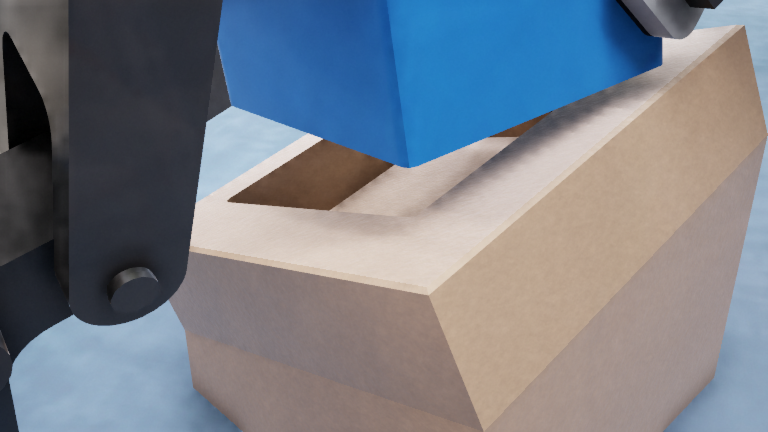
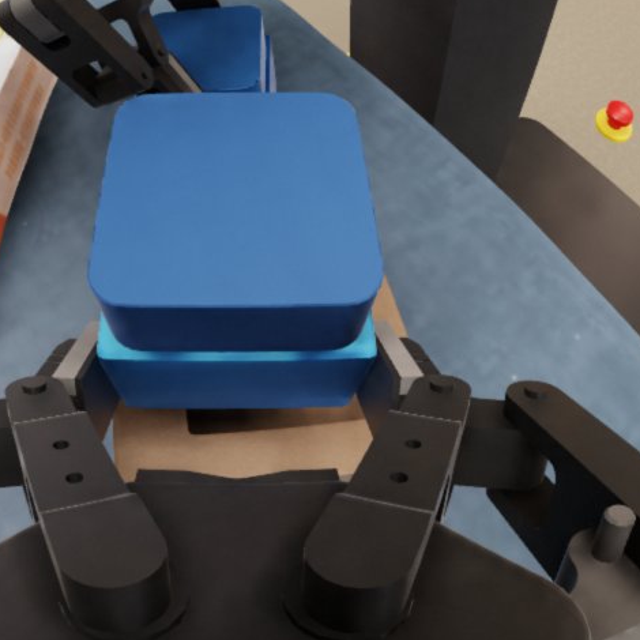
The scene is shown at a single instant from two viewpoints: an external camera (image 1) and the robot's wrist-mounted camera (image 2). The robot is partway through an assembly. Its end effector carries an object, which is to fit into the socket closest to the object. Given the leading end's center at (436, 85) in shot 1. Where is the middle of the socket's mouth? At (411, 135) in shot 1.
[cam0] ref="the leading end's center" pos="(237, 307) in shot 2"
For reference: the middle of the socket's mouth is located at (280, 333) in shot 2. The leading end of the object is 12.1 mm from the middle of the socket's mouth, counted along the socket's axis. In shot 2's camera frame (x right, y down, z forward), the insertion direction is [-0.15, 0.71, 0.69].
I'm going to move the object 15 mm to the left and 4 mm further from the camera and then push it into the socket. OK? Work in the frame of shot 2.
No. That move goes the wrong way. Swing the object's back end 6° to the right and 11° further from the camera, pivoting on its leading end. Turn it 8° anticlockwise, as seen from its back end. Move the object 15 mm to the right and 4 mm further from the camera. Then push it straight in.
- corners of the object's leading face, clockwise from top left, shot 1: (228, 104), (452, 32), (666, 63), (409, 170)
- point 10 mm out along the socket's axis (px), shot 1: (396, 94)
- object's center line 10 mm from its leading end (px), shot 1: (430, 36)
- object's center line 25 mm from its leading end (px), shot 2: (236, 265)
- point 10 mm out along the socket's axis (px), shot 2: (287, 315)
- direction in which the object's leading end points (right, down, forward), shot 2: [0.01, 0.59, 0.81]
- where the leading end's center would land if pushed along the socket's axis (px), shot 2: (231, 329)
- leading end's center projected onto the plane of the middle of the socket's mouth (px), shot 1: (455, 138)
